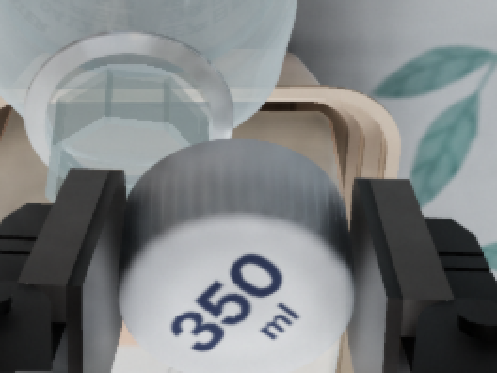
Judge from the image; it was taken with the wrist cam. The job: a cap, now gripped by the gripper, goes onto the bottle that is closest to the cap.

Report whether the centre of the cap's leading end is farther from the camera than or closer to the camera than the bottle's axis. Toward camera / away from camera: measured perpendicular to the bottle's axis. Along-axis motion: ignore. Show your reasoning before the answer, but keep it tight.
Leading end at (234, 224), bottle at (126, 180)
Gap along the axis ≈ 15.0 mm
Pushed straight on, it lands at (229, 151)
Its miss has a component of 28.4 px closer to the camera
Scale that way ≈ 5.32 px/mm
Offset = 28.4 / 5.32 = 5.3 mm
Answer: closer
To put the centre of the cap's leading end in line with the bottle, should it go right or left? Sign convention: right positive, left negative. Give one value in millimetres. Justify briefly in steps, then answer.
Leading end at (234, 224), bottle at (126, 180)
Gap along the axis ≈ 15.0 mm
Pushed straight on, it lands at (229, 151)
Its miss has a component of 102.6 px right
Scale that way ≈ 6.97 px/mm
Offset = 102.6 / 6.97 = 14.7 mm
Answer: -14.7
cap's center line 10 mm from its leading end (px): (236, 279)
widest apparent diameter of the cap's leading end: 224 px
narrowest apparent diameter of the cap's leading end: 165 px
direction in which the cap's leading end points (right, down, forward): [0.00, -0.56, 0.83]
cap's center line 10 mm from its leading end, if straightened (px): (237, 279)
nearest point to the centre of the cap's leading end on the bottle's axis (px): (124, 255)
